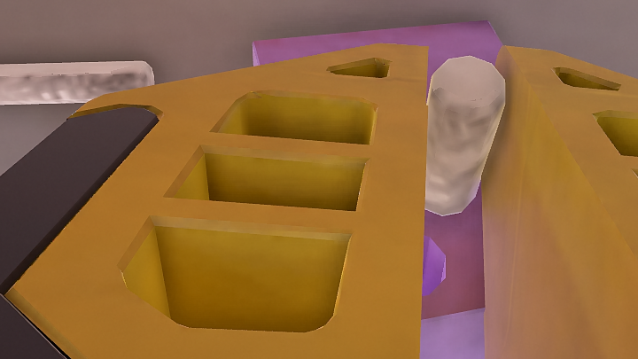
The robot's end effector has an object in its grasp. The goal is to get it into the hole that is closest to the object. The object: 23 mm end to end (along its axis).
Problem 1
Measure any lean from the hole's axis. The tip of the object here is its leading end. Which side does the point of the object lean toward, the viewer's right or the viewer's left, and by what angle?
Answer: The viewer's left, 2°
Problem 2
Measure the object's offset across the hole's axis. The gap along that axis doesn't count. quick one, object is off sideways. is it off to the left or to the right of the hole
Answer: to the right
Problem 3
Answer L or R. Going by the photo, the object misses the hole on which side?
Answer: R
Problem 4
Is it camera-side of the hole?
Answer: Yes.
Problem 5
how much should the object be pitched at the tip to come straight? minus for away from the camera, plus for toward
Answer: +15°
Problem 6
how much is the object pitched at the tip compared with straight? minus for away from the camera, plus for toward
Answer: -15°
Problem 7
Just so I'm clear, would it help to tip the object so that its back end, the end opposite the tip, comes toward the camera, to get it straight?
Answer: No
